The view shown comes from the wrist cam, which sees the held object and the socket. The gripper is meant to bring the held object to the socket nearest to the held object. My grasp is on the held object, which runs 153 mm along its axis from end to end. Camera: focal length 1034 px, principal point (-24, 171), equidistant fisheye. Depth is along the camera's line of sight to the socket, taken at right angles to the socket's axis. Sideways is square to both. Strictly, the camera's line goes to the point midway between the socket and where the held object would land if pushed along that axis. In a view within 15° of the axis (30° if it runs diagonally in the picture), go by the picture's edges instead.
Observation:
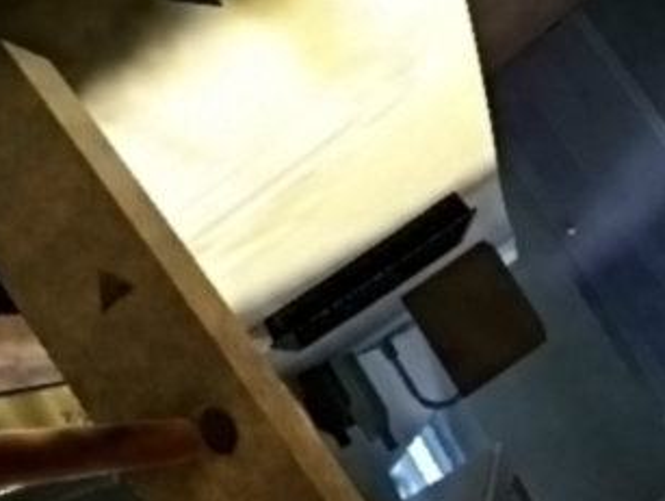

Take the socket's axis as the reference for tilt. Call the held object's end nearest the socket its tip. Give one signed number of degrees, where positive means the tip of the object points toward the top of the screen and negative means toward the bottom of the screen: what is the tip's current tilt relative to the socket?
-6.1

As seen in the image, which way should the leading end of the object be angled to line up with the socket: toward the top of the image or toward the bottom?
top

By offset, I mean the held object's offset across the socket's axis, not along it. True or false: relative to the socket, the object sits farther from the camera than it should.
True

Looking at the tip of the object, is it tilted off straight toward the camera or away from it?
Toward

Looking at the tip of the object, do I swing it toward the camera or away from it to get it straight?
Away

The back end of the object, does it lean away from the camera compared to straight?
Yes
